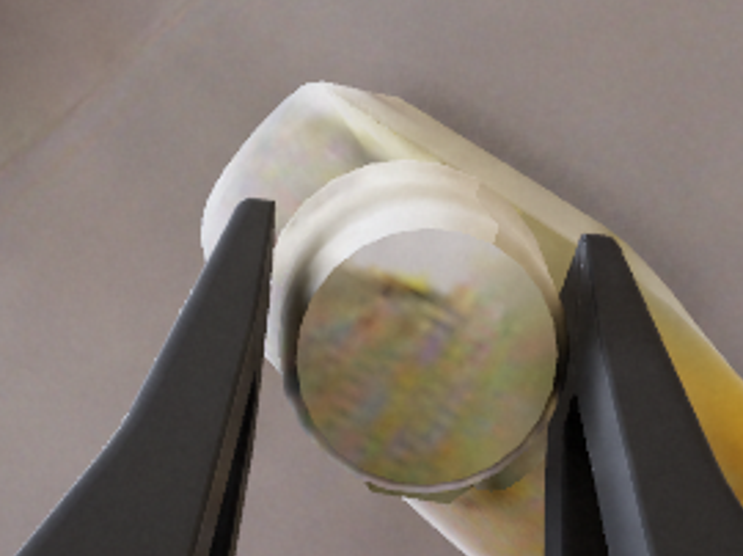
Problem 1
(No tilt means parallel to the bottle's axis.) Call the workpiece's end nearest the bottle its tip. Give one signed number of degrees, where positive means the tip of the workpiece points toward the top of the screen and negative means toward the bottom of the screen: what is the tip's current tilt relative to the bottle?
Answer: 3.9

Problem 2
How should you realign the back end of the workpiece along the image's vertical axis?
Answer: Tilt it up

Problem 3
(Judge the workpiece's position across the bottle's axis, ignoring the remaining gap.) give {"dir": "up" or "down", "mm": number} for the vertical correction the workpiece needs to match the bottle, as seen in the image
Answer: {"dir": "down", "mm": 15.0}

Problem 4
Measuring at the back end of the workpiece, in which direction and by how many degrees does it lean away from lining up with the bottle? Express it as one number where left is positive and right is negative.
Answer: -9.9°

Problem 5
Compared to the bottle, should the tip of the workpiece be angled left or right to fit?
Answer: Right.

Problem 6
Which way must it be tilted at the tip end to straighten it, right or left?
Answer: right
